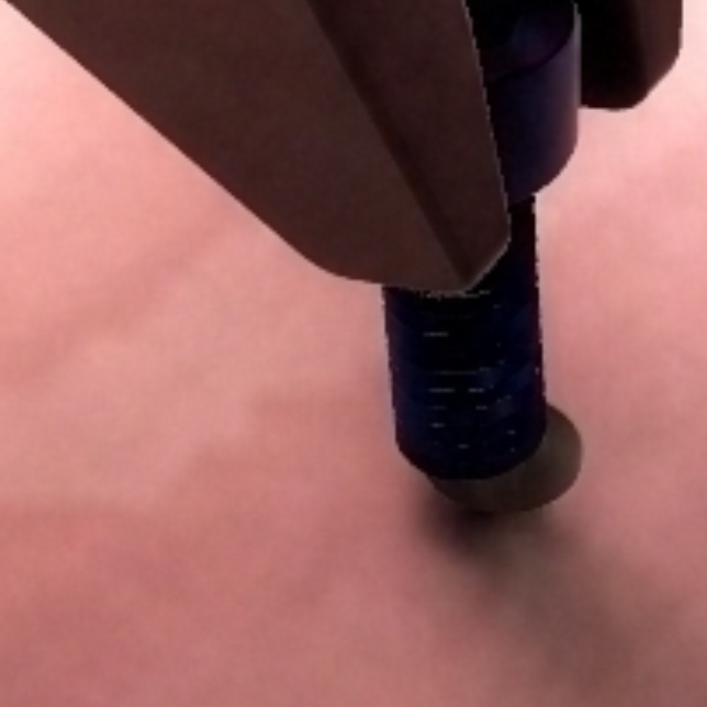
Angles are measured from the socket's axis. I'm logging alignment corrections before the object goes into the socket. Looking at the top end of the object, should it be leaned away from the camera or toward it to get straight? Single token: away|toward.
toward
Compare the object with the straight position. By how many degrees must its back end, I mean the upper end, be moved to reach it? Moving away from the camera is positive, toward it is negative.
-3°
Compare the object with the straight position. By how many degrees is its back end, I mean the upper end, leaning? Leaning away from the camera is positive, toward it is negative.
+3°
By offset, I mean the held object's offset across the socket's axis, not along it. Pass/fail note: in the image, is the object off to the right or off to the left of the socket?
Off to the left
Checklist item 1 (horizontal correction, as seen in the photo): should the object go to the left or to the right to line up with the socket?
Right
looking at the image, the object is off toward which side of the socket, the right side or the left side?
the left side
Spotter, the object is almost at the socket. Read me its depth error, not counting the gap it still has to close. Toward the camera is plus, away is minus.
+1.7 mm
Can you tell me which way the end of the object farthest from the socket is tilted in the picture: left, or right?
Left
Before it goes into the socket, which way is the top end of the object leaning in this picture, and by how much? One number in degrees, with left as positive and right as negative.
4°
